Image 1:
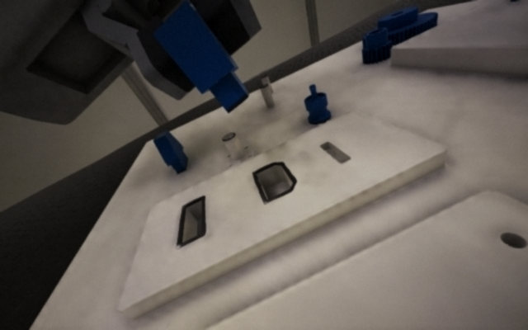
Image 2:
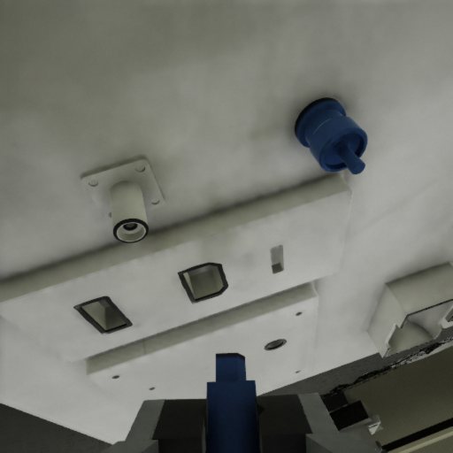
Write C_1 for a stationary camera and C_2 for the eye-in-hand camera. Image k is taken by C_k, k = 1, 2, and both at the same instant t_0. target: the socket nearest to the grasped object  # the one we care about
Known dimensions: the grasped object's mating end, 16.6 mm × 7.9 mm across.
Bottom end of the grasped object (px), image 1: (239, 101)
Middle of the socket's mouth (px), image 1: (273, 178)
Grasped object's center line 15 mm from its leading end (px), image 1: (209, 62)
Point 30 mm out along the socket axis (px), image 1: (243, 113)
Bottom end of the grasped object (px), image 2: (231, 368)
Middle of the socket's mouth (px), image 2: (205, 282)
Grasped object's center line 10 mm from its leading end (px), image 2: (232, 404)
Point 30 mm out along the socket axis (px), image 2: (228, 364)
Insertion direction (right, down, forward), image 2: [-0.27, -0.71, 0.64]
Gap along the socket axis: 32.8 mm
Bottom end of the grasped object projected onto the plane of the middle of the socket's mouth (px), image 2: (204, 275)
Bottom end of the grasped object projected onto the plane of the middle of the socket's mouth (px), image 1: (271, 172)
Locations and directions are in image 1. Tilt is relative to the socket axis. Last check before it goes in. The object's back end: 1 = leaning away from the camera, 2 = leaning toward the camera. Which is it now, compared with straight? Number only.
1
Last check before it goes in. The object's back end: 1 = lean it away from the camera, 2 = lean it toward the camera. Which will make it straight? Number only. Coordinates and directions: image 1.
2
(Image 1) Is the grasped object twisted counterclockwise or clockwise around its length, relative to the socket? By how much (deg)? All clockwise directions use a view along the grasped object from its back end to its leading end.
Clockwise, 8.2°
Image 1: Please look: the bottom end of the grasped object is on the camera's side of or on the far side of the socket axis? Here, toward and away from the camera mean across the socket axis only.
Far side
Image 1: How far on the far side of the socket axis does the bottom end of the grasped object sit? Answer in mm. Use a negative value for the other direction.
4.5
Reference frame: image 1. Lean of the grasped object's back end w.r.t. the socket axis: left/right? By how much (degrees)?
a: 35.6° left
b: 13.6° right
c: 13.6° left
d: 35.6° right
c
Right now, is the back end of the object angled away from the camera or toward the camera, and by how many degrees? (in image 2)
Toward the camera, 9.9 degrees
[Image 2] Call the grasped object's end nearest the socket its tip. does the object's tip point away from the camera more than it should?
yes
